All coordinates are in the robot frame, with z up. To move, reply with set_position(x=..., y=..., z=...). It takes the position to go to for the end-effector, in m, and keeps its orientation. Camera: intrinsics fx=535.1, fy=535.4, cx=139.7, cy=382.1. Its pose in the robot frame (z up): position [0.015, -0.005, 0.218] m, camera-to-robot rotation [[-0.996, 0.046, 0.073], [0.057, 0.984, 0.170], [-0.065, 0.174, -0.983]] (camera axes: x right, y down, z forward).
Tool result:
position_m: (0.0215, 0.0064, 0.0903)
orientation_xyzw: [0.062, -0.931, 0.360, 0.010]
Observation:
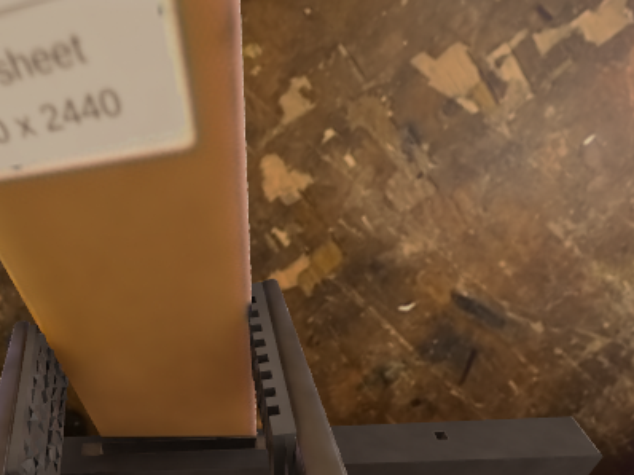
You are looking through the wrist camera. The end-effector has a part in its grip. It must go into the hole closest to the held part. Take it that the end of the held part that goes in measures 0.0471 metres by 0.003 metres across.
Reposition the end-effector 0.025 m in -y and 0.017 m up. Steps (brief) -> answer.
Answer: Now at (0.0215, 0.0064, 0.0903)
Move by (0.0000, -0.0250, 0.0170)
x: 0.0215 + 0.0000 = 0.0215
y: 0.0064 - 0.0250 = -0.0186
z: 0.0903 + 0.0170 = 0.1073
Final answer: set_position(x=0.0215, y=-0.0186, z=0.1073)
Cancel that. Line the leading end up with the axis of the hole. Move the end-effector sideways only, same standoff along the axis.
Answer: set_position(x=0.0215, y=0.0064, z=0.0903)
